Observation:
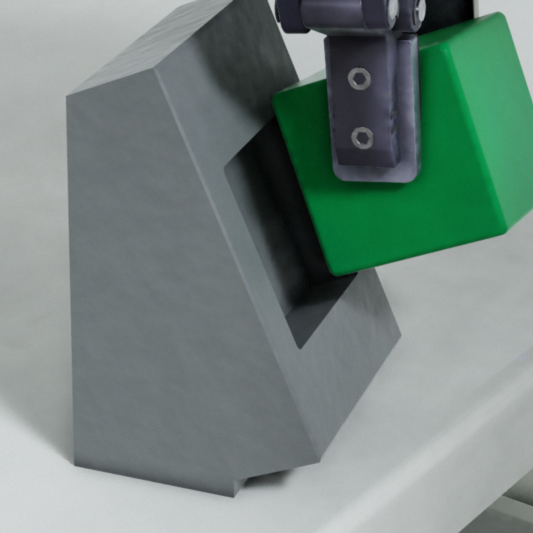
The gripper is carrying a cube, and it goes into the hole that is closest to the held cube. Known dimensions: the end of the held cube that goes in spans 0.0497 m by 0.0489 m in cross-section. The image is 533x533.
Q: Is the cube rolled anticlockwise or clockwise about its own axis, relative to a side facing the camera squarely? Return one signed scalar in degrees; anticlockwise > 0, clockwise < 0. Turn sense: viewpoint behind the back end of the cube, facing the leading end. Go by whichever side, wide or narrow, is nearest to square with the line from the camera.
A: +7

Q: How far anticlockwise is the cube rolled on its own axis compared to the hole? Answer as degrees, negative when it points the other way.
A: -8

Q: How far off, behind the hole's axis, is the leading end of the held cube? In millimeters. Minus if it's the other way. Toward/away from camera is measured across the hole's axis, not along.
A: +21.1

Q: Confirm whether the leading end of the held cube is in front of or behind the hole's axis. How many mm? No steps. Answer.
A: behind, 21.1 mm

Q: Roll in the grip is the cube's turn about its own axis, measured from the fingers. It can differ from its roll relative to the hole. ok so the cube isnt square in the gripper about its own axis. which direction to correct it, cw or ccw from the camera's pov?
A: ccw

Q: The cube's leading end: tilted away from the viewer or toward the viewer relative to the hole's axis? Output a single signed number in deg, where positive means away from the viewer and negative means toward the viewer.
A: +1
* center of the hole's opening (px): (294, 223)
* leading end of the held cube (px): (333, 166)
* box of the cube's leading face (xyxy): [267, 60, 394, 280]
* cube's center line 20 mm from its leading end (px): (401, 147)
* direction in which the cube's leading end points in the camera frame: [-0.85, 0.21, 0.48]
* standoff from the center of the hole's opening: 5.6 mm
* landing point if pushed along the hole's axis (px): (315, 172)
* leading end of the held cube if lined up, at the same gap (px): (313, 217)
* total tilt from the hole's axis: 1°
